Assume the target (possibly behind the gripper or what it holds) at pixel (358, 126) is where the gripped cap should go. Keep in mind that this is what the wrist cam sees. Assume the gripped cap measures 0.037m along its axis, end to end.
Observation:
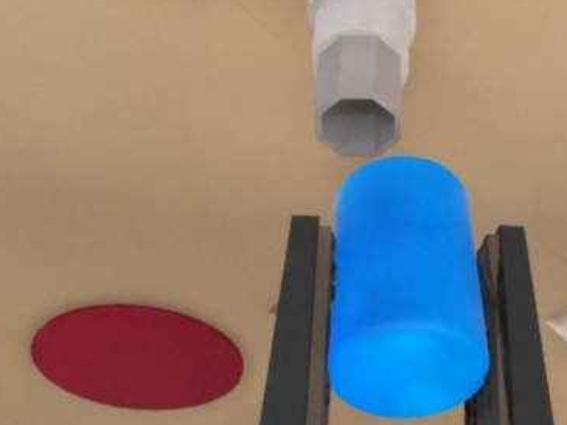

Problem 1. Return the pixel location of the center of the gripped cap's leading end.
(402, 206)
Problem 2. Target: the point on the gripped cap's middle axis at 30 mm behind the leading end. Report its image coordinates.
(407, 338)
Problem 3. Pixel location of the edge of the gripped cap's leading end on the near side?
(404, 154)
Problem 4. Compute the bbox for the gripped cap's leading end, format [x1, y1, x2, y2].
[335, 155, 467, 252]
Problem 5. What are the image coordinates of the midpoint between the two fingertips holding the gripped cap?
(402, 261)
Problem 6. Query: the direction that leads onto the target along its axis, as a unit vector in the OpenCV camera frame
[-0.08, -0.75, 0.65]
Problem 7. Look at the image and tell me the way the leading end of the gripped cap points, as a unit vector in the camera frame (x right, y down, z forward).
[-0.10, -0.68, 0.72]
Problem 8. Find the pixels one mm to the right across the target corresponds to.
4.9
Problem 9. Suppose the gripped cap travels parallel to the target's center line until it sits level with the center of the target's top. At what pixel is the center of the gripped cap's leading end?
(400, 113)
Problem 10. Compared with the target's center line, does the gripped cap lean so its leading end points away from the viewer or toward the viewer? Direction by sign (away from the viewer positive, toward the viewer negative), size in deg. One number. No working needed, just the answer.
+6
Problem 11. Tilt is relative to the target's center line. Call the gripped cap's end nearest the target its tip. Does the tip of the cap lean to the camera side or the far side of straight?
It leans to the far side, by 6°.
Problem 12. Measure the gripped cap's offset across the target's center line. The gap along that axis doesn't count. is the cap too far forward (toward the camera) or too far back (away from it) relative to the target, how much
too far forward, 4 mm
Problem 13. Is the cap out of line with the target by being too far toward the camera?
Yes
